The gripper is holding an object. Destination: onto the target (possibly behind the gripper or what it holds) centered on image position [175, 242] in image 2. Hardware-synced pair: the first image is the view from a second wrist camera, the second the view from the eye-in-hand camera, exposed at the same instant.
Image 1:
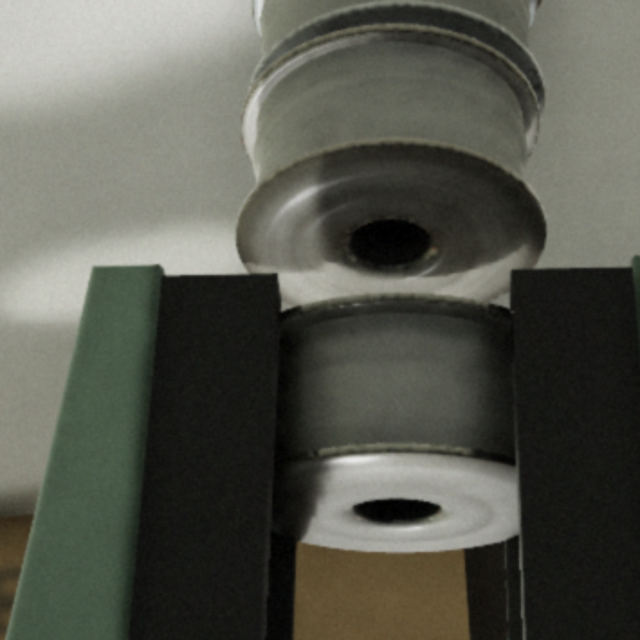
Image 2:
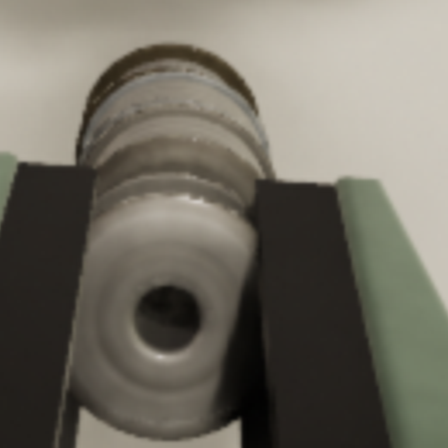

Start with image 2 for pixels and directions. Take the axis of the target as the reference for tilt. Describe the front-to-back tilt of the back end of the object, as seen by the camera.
Leaning toward the camera

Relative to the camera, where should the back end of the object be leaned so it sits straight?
Away from the camera
